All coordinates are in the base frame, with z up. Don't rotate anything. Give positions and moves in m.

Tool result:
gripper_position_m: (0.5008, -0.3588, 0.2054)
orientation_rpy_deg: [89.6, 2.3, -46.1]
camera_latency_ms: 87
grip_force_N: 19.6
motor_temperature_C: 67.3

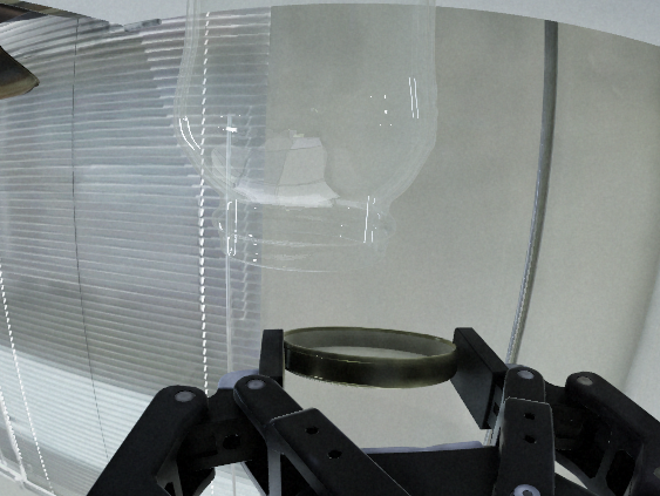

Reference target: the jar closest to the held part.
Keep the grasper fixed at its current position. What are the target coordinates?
(0.5008, -0.3588, 0.2054)

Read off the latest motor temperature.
67.3 C
